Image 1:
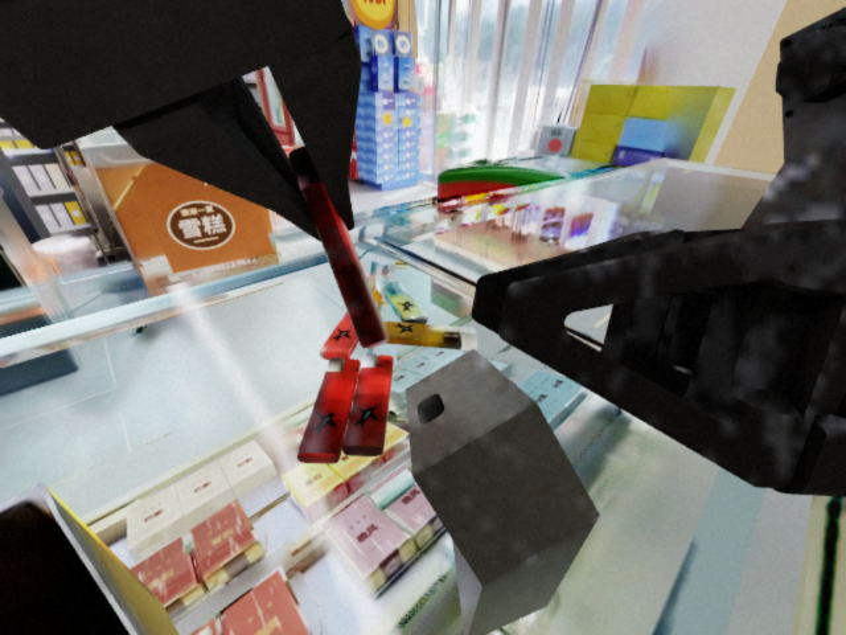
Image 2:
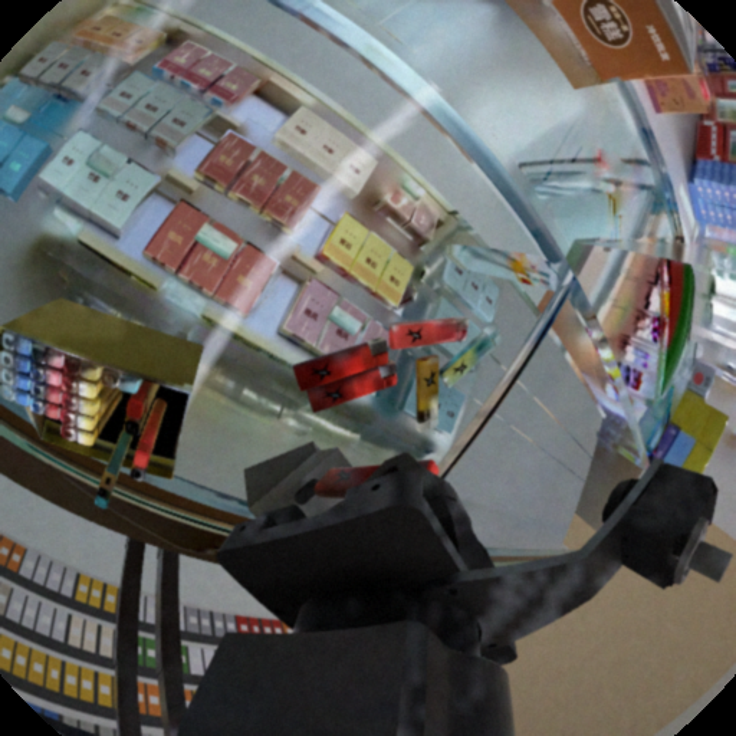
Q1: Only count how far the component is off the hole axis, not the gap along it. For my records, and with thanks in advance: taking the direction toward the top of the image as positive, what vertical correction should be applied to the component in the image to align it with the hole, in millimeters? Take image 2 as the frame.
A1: -7 mm
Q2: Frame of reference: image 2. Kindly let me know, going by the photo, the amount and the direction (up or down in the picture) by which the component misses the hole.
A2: Up, 7 mm
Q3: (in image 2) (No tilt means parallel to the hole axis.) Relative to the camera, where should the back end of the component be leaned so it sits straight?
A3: Toward the camera
